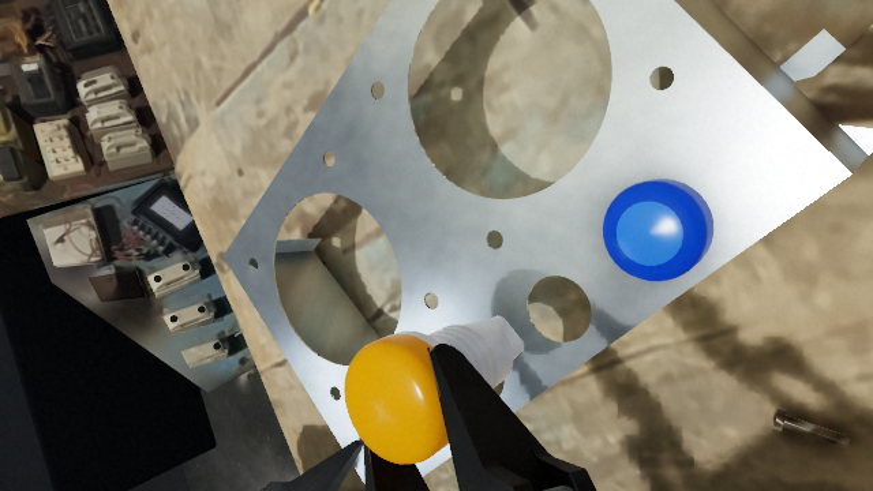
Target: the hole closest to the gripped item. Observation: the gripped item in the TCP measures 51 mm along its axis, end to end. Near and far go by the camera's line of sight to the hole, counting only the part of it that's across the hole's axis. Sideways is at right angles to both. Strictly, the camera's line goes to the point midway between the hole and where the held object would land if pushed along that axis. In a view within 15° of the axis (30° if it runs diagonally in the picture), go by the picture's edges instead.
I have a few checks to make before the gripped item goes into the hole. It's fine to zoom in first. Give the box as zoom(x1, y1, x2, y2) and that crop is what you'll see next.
zoom(370, 200, 630, 460)
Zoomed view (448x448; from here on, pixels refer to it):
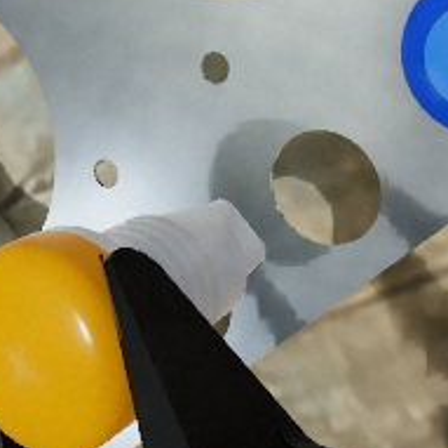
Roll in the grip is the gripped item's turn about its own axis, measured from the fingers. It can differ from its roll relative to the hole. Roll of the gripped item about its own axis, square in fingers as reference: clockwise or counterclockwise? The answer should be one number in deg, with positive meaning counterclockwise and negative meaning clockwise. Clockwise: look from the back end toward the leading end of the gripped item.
-1
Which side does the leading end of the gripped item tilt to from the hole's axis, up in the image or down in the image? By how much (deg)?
1° down
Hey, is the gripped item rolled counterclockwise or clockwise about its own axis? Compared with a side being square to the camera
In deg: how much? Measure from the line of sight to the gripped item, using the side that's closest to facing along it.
11° counterclockwise
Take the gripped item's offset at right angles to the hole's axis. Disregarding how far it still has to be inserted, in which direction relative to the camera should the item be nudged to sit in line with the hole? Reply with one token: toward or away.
toward
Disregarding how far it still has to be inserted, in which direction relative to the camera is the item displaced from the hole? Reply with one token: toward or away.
away
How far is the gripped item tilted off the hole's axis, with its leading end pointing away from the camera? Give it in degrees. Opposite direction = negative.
0
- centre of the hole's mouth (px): [324, 188]
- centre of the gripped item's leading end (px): [224, 246]
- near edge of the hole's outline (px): [371, 159]
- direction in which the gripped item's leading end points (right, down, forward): [0.58, -0.14, 0.80]
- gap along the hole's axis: 3.03 cm
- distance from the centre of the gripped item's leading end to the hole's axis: 0.50 cm
